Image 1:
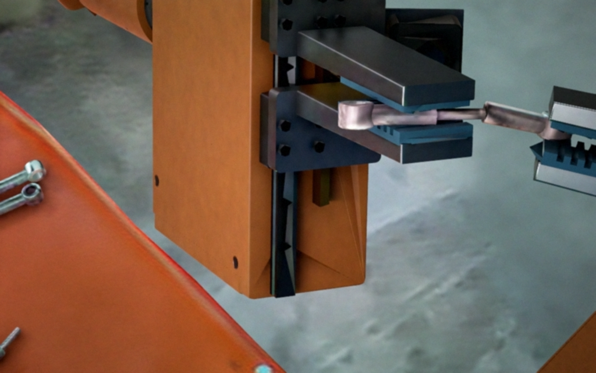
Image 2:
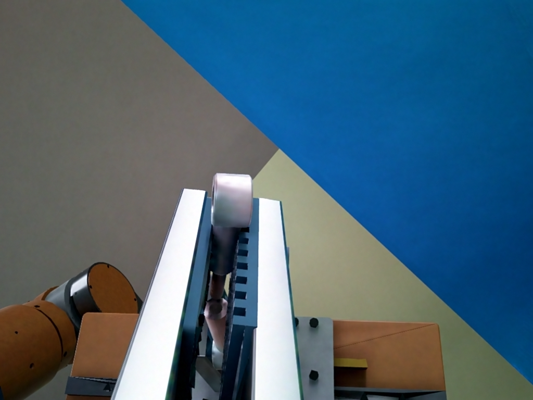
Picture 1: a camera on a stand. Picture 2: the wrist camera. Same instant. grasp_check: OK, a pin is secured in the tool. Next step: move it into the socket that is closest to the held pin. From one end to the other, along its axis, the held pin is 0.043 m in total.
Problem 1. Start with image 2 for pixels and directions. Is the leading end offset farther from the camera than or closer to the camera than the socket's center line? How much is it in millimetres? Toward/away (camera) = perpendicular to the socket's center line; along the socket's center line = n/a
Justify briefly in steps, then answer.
Image 2: leading end at (216, 294), socket at (215, 308)
Image 1: leading end at (485, 113), socket at (485, 111)
Let g be the gap along the axis, d the offset away from image 2's camera, and s the offset to the right in image 2
s ≈ 0.9 mm
In image 2 it looks 3.4 mm out along the axis: 0.49 g + 0.87 d - 0.01 s = 3.4
In image 1 it looks -0.2 mm out along the axis: 0.97 g - 0.23 d - 0.02 s = -0.2
Solving: g = 0.7 mm, d = 3.5 mm
So: 3.5 mm farther

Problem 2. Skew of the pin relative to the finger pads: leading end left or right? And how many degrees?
0°

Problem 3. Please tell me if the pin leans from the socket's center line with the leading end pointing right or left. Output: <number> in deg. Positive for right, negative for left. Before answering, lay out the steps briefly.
Leading end at (216, 294)
30 mm back along its center line: (227, 224)
If it were straight, that would be at (199, 220)
The difference has a component of 26.6 px right
At about 4.89 px/mm, that's 26.6 / 4.89 = 5.4 mm
Its rear end leans asin(5.4 / 30) = 10° that way, so its leading end points left
So: -10

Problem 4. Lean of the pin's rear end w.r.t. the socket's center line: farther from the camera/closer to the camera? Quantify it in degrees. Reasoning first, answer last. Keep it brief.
Leading end at (216, 294)
30 mm back along its center line: (227, 224)
If it were straight, that would be at (199, 220)
The difference has a component of 8.3 px closer to the camera
At about 3.82 px/mm, that's 8.3 / 3.82 = 2.2 mm
Its rear end leans asin(2.2 / 30) = 4° that way, so its leading end points farther from the camera
So: 4° closer
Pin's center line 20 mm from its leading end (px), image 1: (417, 114)
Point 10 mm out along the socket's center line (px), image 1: (452, 105)
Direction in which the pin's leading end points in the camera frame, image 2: [-0.15, 0.62, 0.77]
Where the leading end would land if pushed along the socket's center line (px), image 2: (216, 295)
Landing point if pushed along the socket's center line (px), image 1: (487, 114)
